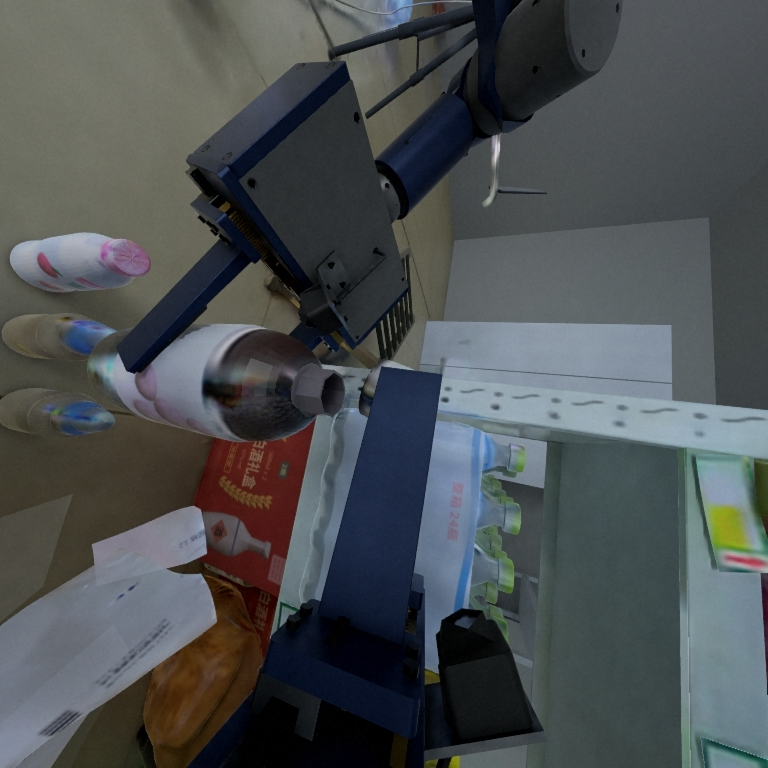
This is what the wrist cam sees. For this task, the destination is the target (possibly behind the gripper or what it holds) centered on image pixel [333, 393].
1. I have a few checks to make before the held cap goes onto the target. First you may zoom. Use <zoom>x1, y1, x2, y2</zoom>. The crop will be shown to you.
<zoom>280, 310, 420, 450</zoom>
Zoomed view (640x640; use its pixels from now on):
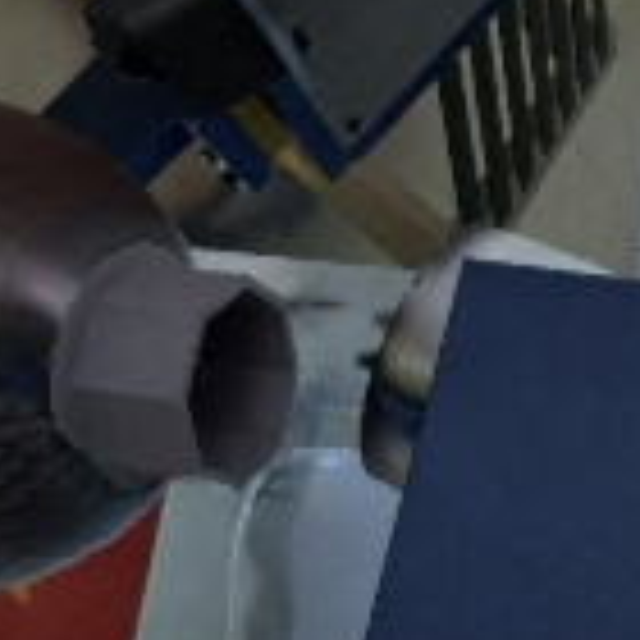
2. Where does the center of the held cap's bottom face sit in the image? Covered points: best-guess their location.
(436, 353)
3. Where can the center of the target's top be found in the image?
(245, 383)
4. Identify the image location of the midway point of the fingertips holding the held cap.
(608, 367)
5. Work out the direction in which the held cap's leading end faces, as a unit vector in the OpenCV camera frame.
[-0.87, -0.37, 0.33]
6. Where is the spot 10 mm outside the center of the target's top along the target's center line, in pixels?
(318, 393)
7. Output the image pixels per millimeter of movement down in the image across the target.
8.3
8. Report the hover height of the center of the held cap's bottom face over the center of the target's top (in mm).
24
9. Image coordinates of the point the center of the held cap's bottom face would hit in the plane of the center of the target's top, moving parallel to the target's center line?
(254, 332)
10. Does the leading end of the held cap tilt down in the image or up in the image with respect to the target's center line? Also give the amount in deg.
16° up
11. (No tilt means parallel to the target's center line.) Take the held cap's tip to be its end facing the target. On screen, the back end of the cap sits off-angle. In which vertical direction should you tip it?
Up
